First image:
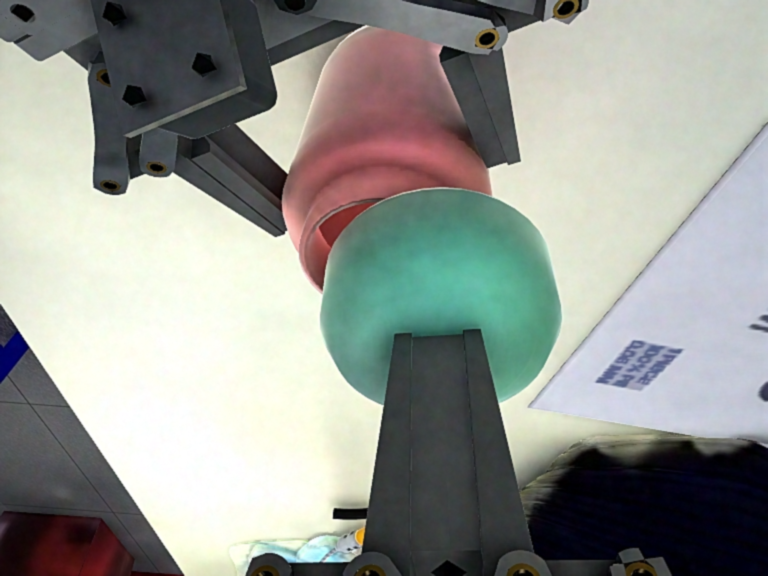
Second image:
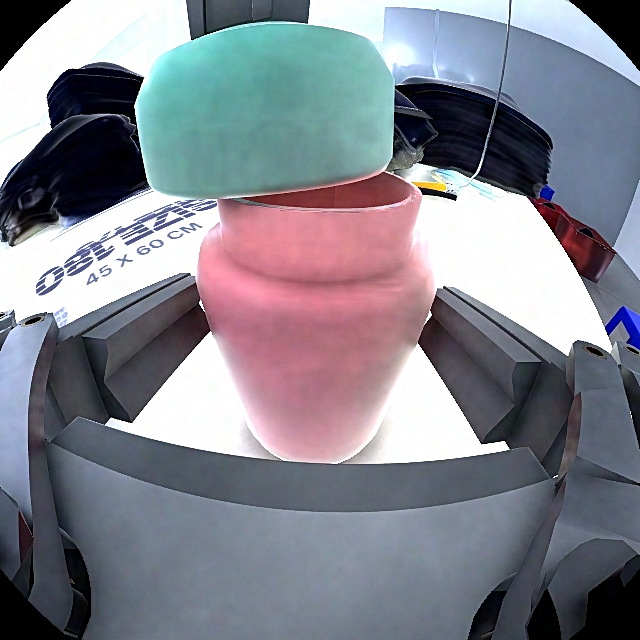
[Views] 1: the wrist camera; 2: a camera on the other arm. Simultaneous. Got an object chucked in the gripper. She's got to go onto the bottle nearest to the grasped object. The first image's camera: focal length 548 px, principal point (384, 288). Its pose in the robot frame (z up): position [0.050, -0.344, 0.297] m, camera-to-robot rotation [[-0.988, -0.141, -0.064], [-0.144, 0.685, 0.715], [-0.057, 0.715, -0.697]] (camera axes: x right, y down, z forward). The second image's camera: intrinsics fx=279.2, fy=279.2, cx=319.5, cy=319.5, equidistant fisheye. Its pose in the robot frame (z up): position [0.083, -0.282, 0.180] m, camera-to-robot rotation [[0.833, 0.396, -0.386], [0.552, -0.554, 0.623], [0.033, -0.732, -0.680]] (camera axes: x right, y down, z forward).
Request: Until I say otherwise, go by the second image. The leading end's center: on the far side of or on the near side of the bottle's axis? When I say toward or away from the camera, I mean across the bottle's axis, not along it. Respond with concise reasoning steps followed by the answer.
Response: The second image: leading end at (267, 158), bottle at (318, 177)
The first image: leading end at (436, 276), bottle at (382, 261)
Let g be the gap along the axis, d the offset away from the second image's camera, and s the offset to the right in the second image
s ≈ -14.9 mm
In the second image it looks 6.1 mm out along the axis: 0.97 g + 0.23 d + 0.02 s = 6.1
In the first image it looks 18.5 mm across the axis (right is positive): 0.56 d - 0.83 s = 18.5
Solving: g = 4.0 mm, d = 11.0 mm
Answer: far side

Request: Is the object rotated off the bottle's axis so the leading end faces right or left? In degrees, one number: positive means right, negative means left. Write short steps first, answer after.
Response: Leading end at (267, 158)
30 mm back along its center line: (260, 65)
If it were straight, that would be at (266, 65)
The difference has a component of 4.7 px left
At about 3.57 px/mm, that's 4.7 / 3.57 = 1.3 mm
Its rear end leans asin(1.3 / 30) = 2° that way, so its leading end points right
Answer: 2

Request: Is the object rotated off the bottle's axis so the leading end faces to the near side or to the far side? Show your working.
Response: If it were straight, the object would be seen about 80° from end-on
It's seen about 78° from end-on
Its rear end leans 80 - 78 = 2° to the near side, so its leading end points to the far side
Answer: far side
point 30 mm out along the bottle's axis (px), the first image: (376, 329)
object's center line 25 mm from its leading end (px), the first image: (438, 329)
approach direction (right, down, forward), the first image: [0.06, -0.72, 0.70]
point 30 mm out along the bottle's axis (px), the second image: (322, 72)
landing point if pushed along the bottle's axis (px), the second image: (267, 170)
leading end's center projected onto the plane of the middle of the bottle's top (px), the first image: (436, 268)

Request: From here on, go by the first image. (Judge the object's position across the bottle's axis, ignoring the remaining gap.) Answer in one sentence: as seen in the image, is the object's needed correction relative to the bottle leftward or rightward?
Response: Its needed correction is leftward.

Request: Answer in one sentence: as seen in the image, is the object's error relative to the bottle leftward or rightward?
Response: Its error is rightward.
